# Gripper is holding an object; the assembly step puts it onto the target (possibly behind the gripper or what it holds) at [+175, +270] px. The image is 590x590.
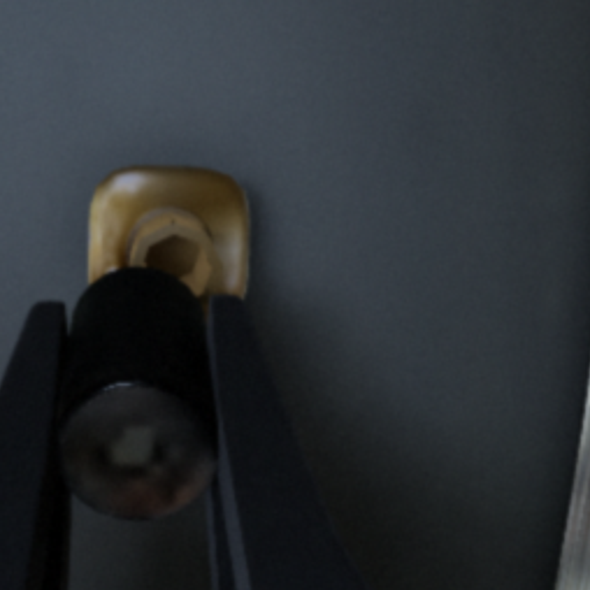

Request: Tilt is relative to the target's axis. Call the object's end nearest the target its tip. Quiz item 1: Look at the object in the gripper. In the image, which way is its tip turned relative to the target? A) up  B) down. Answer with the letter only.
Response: A
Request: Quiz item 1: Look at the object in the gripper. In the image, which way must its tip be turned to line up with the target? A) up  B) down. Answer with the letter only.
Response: B
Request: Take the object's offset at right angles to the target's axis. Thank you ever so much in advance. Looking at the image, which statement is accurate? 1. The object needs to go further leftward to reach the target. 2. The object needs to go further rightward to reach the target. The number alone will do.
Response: 2
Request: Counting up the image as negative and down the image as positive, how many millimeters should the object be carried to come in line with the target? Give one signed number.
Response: -5.5 mm
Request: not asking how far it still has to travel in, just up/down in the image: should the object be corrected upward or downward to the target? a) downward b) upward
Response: b
